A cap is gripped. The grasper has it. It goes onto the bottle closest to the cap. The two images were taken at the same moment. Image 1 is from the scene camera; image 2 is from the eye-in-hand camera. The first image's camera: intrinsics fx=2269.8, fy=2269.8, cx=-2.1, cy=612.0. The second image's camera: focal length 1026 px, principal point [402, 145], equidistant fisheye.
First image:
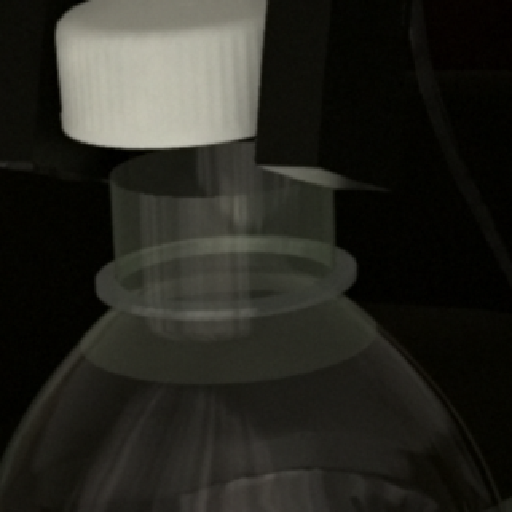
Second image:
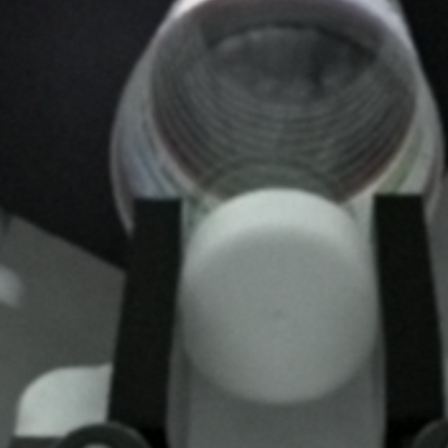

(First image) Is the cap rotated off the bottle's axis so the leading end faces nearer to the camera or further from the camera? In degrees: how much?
2° further

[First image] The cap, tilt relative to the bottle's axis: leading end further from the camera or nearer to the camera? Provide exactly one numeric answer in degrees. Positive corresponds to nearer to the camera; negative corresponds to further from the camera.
-2

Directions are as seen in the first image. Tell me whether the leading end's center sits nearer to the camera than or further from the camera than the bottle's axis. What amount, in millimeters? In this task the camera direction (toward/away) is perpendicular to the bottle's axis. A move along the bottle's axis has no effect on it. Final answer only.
0.4 mm nearer

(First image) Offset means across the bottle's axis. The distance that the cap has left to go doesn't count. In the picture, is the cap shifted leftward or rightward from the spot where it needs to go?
It's shifted leftward.

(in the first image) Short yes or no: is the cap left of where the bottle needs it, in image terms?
Yes

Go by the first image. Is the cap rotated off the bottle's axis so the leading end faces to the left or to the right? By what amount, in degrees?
1° right
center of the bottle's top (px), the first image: [225, 268]
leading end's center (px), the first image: [192, 111]
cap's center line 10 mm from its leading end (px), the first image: [184, 16]
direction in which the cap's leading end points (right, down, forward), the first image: [0.12, 0.89, 0.44]
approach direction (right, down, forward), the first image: [0.09, 0.90, 0.42]
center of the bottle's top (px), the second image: [268, 241]
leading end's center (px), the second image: [279, 283]
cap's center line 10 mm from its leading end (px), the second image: [278, 315]
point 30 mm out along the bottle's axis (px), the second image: [260, 338]
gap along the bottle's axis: 17.4 mm
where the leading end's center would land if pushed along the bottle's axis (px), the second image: [282, 232]
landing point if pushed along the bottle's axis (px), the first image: [200, 271]
